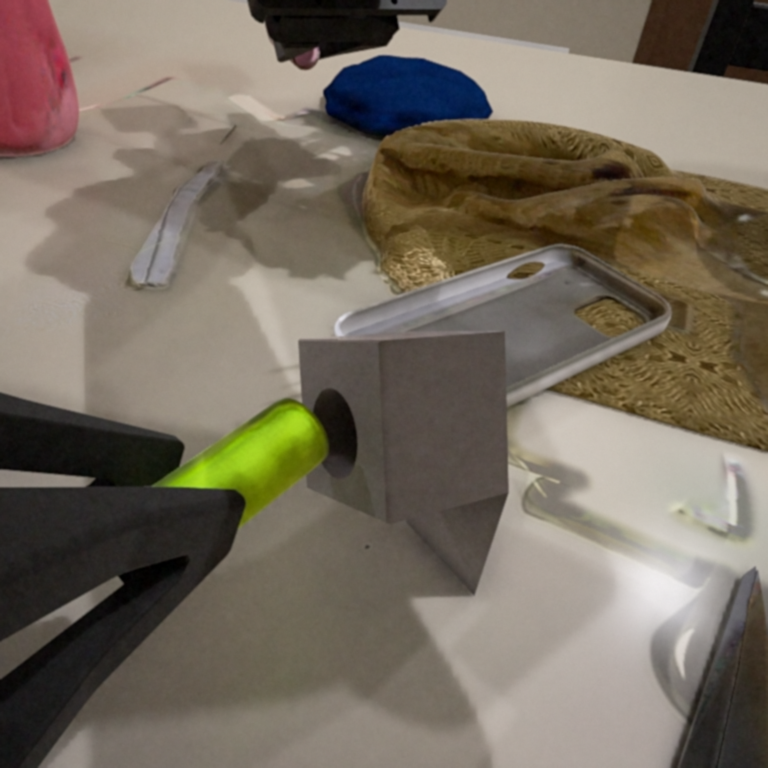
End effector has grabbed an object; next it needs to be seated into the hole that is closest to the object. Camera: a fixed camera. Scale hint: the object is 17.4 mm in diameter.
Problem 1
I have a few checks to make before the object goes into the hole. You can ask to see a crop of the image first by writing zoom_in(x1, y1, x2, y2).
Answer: zoom_in(120, 340, 370, 590)
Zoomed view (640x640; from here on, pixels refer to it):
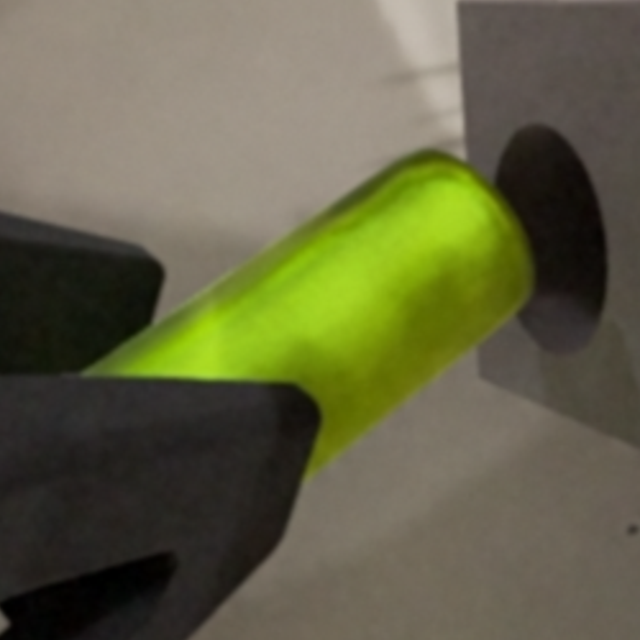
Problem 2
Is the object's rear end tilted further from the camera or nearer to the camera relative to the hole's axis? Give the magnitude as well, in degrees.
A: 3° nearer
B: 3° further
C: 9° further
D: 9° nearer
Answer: A
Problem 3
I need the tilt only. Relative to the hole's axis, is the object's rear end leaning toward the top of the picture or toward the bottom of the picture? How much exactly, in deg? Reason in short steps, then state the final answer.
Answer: Leading end at (474, 223)
20 mm back along its center line: (298, 353)
If it were straight, that would be at (257, 256)
The difference has a component of 102.3 px toward the bottom of the picture
At about 12.11 px/mm, that's 102.3 / 12.11 = 8.4 mm
Its rear end leans asin(8.4 / 20) = 25° that way, so its leading end points toward the top of the picture
Final answer: down, 25°
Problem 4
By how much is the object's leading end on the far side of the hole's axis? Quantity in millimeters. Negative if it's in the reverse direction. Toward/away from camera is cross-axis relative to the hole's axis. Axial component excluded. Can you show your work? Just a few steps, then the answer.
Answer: Leading end at (474, 223), hole at (546, 239)
Gap along the axis ≈ 7.4 mm
Pushed straight in, it lands at (545, 212)
Its miss has a component of 3.3 px nearer to the camera
Scale that way ≈ 5.16 px/mm
Offset = 3.3 / 5.16 = 0.6 mm
Final answer: -0.6
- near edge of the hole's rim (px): (605, 231)
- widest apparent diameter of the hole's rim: 235 px
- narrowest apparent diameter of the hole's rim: 112 px
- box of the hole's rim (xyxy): [491, 123, 608, 355]
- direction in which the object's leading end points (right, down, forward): [0.66, -0.50, 0.56]
